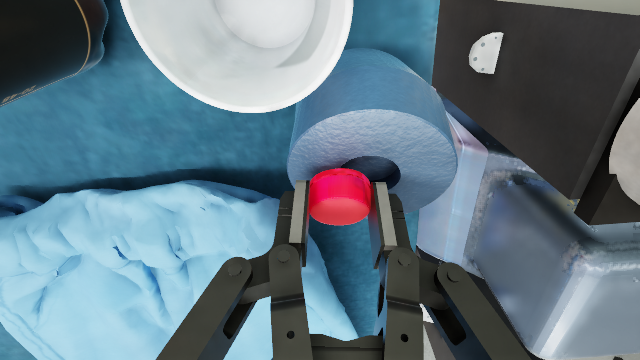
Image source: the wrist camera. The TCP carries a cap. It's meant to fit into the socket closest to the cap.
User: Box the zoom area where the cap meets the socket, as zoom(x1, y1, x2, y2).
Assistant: zoom(220, 40, 440, 260)
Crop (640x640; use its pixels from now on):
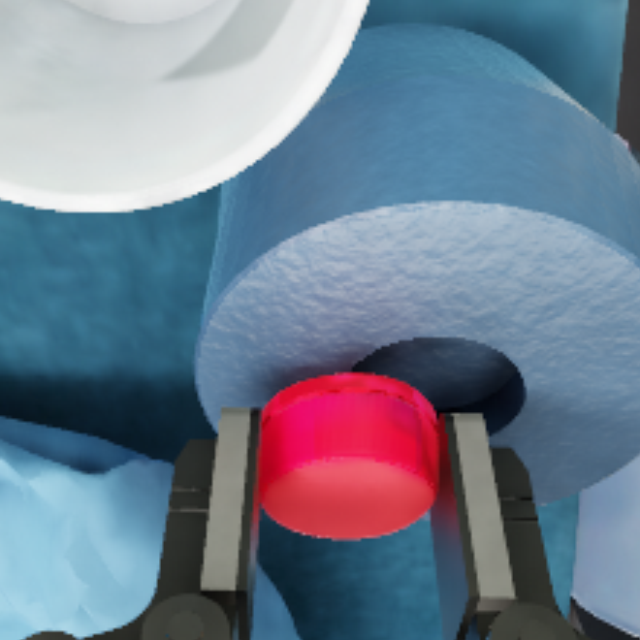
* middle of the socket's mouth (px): (433,396)
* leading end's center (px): (348,423)
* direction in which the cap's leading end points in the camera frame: [0.03, -0.83, 0.56]
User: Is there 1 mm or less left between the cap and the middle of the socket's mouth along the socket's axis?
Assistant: no
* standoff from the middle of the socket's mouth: 0.0069 m
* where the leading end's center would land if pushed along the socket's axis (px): (349,393)
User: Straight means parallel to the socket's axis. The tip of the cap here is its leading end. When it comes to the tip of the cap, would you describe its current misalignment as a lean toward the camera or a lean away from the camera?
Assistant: Toward
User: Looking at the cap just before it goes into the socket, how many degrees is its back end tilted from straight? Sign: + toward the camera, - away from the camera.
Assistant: -5°
